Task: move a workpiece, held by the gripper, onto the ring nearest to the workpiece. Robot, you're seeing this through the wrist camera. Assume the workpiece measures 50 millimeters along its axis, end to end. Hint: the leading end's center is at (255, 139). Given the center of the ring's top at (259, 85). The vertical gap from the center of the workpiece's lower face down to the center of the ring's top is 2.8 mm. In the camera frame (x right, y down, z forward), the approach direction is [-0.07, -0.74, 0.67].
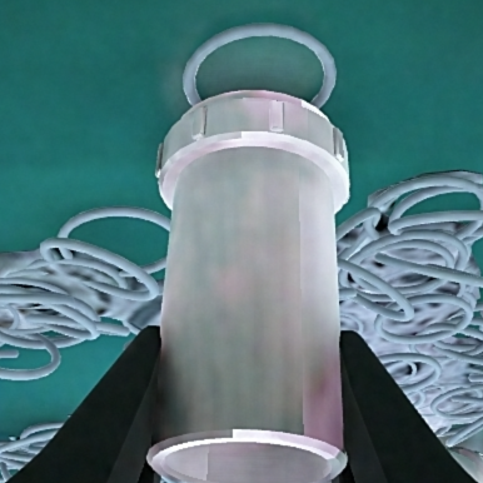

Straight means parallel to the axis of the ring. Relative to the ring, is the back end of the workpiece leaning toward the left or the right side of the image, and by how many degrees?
Toward the left side, 5 degrees
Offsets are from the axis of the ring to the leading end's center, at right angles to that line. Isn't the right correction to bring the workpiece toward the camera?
Yes
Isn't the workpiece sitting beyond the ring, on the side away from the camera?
Yes
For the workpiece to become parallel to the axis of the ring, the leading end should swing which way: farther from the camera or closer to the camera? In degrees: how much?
farther, 1 degree
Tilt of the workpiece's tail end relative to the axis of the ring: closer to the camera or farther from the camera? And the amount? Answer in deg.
farther, 1 degree
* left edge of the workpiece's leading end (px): (174, 141)
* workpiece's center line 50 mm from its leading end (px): (246, 464)
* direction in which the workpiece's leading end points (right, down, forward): [0.02, -0.76, 0.65]
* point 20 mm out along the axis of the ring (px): (269, 189)
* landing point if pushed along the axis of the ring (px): (254, 126)
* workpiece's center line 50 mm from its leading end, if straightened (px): (280, 460)
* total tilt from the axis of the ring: 5 degrees
